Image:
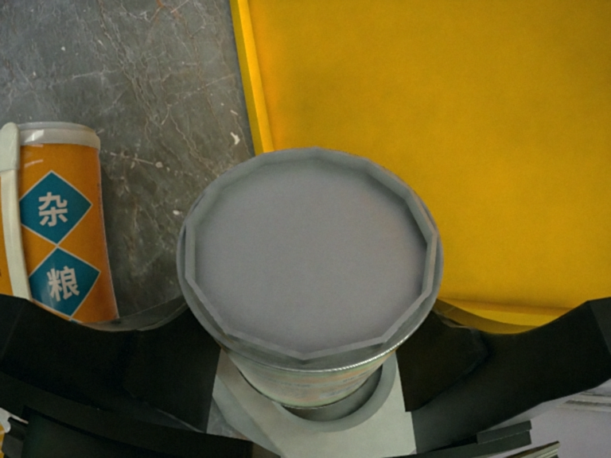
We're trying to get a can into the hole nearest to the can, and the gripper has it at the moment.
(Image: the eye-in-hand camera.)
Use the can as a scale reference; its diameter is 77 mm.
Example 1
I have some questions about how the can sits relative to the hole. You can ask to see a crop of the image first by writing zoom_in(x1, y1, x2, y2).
zoom_in(130, 128, 460, 458)
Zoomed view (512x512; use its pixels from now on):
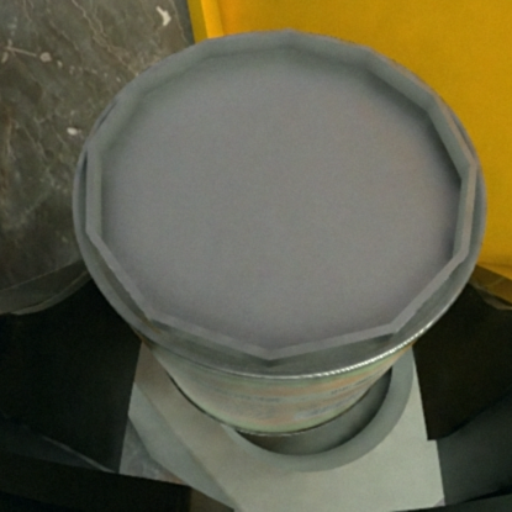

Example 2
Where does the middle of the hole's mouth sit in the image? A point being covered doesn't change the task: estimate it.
(315, 373)

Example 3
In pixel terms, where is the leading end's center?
(274, 316)

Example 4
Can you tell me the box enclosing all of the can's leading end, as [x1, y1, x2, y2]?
[155, 214, 392, 435]

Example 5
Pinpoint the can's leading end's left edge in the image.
(155, 318)

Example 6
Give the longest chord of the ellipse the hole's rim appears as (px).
208

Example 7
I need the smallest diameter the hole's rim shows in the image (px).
200

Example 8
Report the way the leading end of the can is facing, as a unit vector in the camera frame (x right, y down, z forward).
[-0.01, 0.61, 0.79]

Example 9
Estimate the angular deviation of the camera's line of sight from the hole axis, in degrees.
14

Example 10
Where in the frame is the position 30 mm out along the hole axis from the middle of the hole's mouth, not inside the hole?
(335, 384)

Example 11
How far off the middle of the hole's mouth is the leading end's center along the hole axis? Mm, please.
Hard to tell from nearly end-on: about 6 to 25 mm. A side view would settle it.

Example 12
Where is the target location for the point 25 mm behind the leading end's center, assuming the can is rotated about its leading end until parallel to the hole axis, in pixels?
(286, 317)

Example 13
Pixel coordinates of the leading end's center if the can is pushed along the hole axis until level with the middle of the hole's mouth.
(266, 316)

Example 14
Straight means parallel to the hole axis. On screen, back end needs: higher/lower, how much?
Lower, 19°

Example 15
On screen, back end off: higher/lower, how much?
Higher, 19°

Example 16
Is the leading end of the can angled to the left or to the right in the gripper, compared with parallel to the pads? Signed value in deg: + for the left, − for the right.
1

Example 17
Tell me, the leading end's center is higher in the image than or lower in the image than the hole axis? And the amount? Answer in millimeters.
21.6 mm higher

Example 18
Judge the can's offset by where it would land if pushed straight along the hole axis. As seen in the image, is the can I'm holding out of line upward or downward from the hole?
upward

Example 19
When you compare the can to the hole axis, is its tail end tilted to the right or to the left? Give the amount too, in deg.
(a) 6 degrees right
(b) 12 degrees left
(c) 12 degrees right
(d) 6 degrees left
d

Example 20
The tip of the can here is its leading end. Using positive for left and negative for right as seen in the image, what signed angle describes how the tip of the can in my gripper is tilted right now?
-6°
